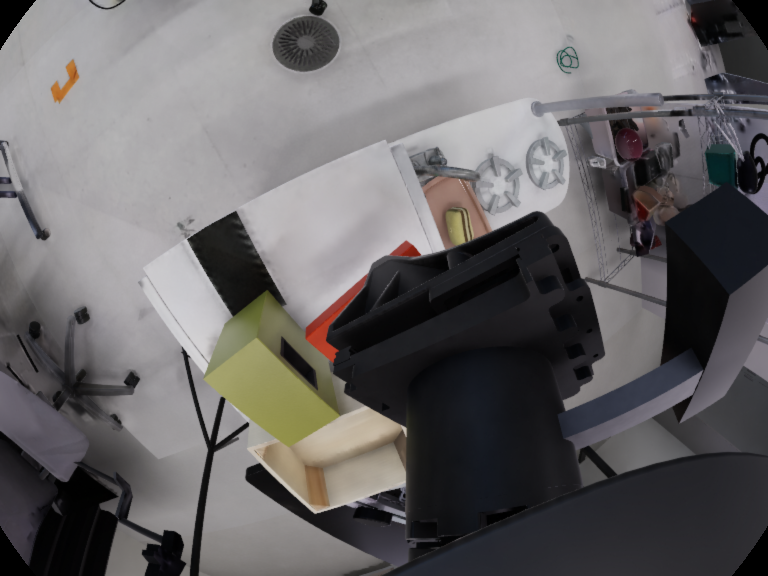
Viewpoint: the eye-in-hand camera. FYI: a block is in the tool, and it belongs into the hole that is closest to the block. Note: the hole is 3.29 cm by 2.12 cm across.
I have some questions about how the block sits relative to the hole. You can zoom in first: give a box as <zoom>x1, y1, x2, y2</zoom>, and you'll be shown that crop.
<zoom>270, 290, 370, 390</zoom>
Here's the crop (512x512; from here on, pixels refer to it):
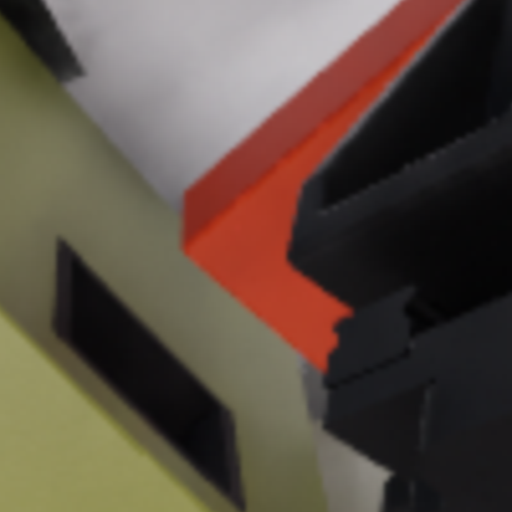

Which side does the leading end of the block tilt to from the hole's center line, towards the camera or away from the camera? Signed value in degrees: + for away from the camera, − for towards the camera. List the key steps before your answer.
If it were straight, the block would be seen about 75° from end-on
It's seen about 70° from end-on
Its back end leans 75 - 70 = 5° towards the camera, so its leading end points away from the camera
So: 5

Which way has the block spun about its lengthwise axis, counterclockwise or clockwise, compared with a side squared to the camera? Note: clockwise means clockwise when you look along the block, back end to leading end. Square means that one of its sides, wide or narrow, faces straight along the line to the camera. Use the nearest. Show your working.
Across its leading end, its midline runs from (179, 221) to (324, 346)
Square to the camera, that would run from (185, 206) to (321, 364)
So it's rolled about 24° counterclockwise
So: counterclockwise

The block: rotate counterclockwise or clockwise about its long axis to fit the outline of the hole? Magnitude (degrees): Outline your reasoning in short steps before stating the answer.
Across its leading end, its midline runs from (179, 221) to (324, 346)
Matched to the hole, that would run from (179, 222) to (323, 344)
So it's rolled about 2° clockwise
So: counterclockwise, 2°

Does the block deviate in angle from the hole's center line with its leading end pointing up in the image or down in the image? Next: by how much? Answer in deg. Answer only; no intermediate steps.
down, 5°
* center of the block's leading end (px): (253, 285)
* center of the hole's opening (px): (150, 375)
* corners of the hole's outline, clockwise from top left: (72, 255), (220, 406), (231, 496), (68, 339)
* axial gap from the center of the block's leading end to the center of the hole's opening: 19.3 mm
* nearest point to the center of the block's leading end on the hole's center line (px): (260, 298)
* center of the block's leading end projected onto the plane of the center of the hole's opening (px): (142, 363)
